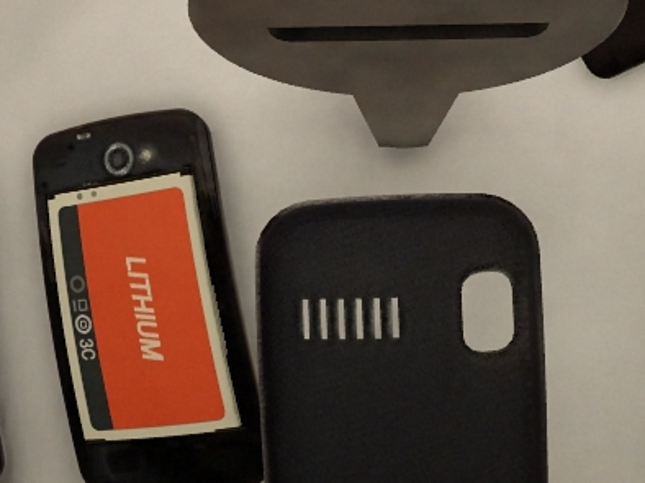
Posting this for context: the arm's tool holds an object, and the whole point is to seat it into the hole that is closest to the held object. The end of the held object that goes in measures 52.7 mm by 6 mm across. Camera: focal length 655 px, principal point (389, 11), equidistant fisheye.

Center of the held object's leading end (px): (394, 195)
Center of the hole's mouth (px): (409, 32)
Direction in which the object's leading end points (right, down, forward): [-0.04, -0.94, 0.34]
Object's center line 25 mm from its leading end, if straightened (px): (397, 327)
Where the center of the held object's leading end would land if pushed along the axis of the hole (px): (392, 46)
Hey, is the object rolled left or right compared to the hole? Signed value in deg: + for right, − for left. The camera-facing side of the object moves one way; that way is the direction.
-0.9
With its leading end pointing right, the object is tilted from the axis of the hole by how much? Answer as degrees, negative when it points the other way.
-1.2
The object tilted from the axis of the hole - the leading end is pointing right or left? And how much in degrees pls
1.2° left
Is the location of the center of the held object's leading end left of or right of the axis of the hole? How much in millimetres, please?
3.4 mm left
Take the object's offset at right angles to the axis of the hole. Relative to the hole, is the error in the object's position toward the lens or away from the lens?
Away from the lens
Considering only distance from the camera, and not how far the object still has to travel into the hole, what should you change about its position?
Move it closer to the camera
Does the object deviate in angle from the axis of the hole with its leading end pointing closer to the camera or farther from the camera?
Closer
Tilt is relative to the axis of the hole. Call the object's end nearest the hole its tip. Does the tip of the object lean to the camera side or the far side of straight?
It leans to the camera side, by 4.8°.
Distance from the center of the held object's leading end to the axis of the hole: 7.4 mm
